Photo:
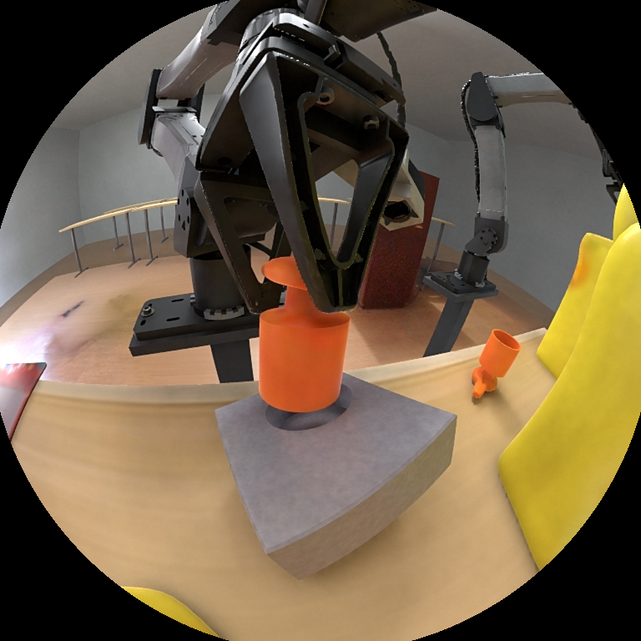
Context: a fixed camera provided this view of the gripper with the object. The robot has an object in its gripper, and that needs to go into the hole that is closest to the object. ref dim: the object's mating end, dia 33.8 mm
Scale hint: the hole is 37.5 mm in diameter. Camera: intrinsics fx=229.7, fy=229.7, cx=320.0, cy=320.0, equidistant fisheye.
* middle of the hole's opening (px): [308, 402]
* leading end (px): [299, 387]
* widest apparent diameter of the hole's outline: 89 px
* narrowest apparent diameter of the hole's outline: 45 px
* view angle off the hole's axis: 60°
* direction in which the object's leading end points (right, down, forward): [-0.05, 0.97, 0.26]
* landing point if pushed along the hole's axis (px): [303, 402]
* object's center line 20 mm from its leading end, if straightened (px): [286, 342]
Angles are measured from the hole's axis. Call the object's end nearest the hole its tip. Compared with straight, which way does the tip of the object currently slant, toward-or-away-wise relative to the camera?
Away from the camera
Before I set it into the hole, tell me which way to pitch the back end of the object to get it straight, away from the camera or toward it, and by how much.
Away from the camera by 7°
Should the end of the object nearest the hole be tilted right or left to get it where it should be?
right
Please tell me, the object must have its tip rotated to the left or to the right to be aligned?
To the right.
